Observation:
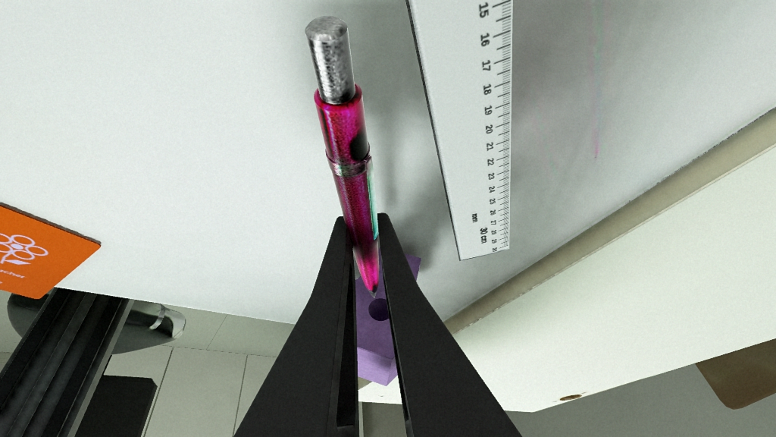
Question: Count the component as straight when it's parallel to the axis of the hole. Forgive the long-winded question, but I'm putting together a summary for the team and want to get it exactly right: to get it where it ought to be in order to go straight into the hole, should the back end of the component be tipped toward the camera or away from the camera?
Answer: Away
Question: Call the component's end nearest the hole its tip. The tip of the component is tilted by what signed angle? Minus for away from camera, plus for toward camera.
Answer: -12°
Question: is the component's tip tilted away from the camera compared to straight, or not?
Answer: yes
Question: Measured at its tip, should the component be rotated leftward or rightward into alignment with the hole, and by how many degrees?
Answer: Leftward, 4°
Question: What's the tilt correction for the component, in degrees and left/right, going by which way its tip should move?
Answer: 4° left
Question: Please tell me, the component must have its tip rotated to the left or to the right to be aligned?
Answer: To the left.
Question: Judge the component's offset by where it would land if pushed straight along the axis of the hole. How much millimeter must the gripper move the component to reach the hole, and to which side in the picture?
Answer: 4.1 mm to the right
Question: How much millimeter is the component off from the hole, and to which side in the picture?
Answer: 4.1 mm to the left
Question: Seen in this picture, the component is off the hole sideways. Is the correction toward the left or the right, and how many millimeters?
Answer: Toward the right, 4.1 mm
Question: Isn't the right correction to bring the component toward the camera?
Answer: Yes
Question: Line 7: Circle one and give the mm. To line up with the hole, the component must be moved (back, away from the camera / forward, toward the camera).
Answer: Forward, toward the camera, 3.4 mm
